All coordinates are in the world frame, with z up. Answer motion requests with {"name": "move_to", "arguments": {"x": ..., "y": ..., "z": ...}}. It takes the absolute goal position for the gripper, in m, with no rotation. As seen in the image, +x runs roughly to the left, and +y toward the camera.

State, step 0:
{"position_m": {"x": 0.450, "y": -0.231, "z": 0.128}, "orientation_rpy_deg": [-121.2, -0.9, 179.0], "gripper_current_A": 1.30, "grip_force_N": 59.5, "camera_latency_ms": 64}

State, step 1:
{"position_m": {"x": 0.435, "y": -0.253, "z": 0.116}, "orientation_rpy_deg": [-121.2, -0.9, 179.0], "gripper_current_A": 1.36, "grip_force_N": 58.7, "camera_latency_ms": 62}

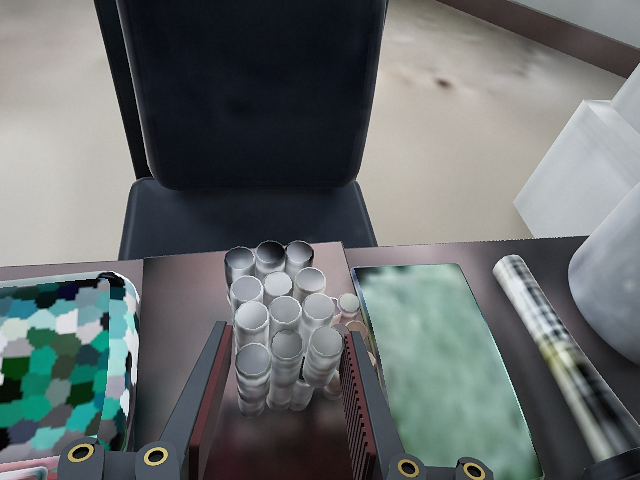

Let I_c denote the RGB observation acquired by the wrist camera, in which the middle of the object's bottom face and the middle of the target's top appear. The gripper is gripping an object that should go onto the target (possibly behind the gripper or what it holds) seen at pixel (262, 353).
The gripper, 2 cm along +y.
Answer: {"name": "move_to", "arguments": {"x": 0.435, "y": -0.233, "z": 0.116}}
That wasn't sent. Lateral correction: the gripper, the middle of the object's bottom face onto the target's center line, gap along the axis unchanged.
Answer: {"name": "move_to", "arguments": {"x": 0.443, "y": -0.263, "z": 0.116}}
